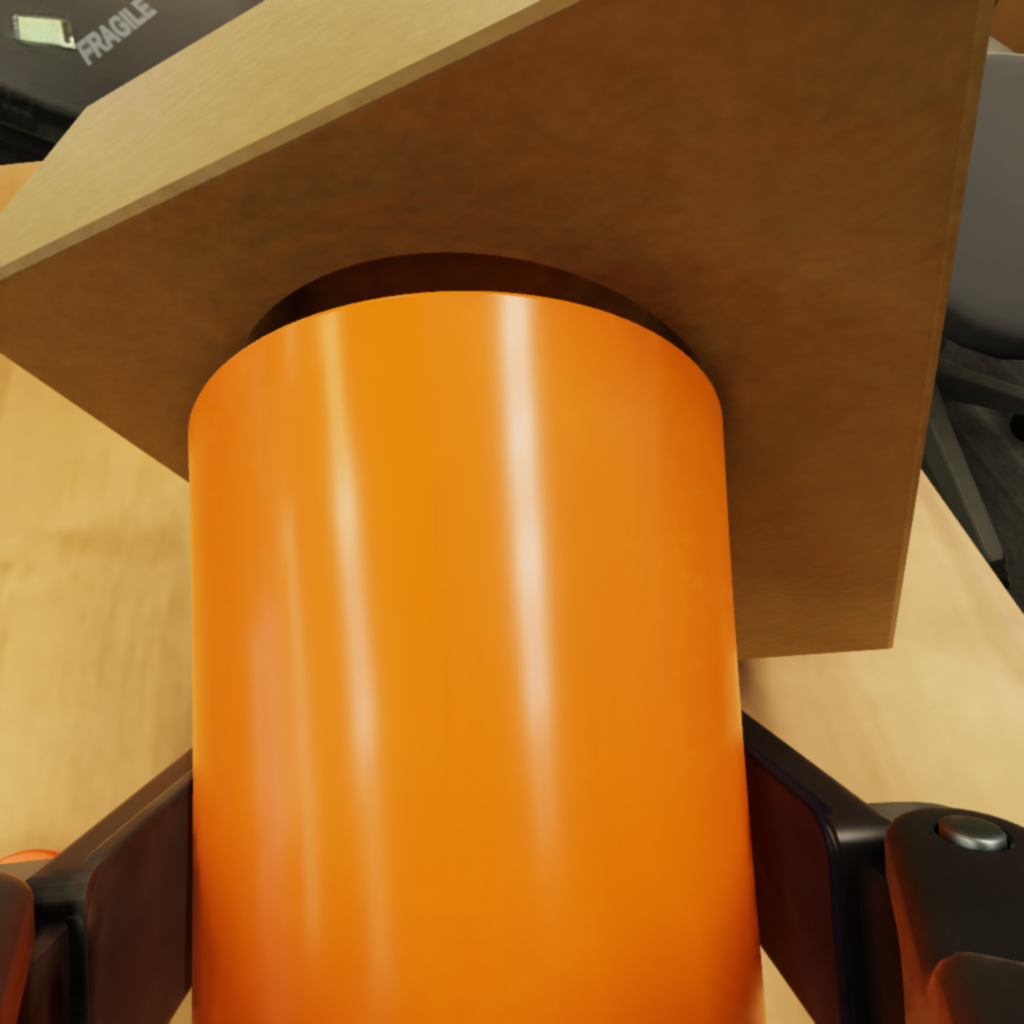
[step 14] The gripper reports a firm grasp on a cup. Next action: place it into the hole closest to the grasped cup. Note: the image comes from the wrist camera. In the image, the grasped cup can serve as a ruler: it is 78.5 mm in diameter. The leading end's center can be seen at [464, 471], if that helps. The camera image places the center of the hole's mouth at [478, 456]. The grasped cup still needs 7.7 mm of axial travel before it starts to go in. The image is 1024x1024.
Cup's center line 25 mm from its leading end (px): [471, 626]
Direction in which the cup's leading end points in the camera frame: [-0.07, -0.91, 0.42]
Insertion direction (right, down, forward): [0.07, -0.85, 0.53]
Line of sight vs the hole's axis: 54 deg
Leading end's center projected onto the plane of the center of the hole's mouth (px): [469, 433]
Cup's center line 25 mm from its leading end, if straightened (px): [445, 619]

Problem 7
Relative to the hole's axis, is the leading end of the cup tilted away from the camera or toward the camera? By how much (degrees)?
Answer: 6 deg toward

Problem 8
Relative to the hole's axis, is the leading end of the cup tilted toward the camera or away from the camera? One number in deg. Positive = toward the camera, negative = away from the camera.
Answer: 6

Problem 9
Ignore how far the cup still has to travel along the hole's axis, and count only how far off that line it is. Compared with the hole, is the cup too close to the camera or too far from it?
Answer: Too close

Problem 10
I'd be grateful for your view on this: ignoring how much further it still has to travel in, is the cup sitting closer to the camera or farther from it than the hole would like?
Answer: closer

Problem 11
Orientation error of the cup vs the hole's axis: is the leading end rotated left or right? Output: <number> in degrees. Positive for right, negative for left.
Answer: -8

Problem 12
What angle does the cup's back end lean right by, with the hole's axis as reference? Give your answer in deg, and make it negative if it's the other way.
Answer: 8
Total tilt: 10 deg
